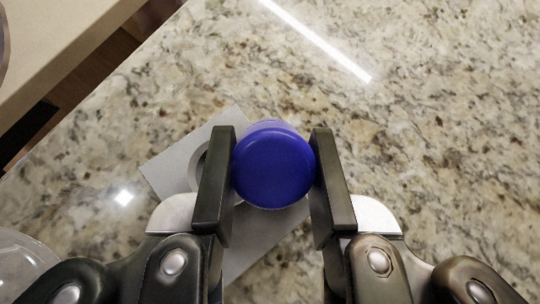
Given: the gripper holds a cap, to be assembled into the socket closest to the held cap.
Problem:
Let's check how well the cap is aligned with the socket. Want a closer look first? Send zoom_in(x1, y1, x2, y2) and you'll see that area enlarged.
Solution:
zoom_in(140, 0, 420, 280)
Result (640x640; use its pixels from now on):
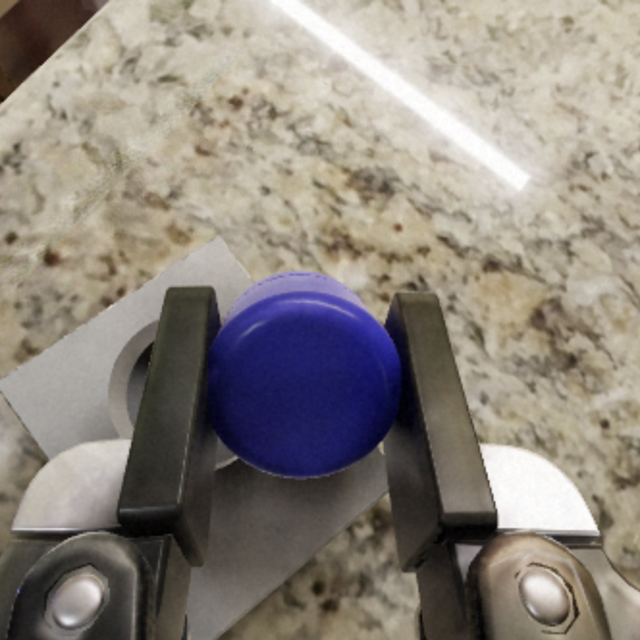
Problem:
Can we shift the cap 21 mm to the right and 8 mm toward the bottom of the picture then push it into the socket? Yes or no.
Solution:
No. That move goes the wrong way. Swing the cap's rear end 3 degrees to the right and 28 degrees toward the top of the picture, pivoting on its leading end. Move the cap 21 mm to the left and 8 mm toward the bottom of the picture. Then slide it straight in.
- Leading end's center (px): [298, 349]
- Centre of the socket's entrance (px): [192, 390]
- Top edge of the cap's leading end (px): [299, 270]
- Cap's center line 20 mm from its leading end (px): [303, 393]
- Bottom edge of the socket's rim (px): [189, 474]
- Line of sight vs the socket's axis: 8 degrees
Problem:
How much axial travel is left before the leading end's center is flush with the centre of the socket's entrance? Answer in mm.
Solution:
Hard to tell when looking along the axis: about 0 to 11 mm. A look from the side would help.
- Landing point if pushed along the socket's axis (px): [294, 355]
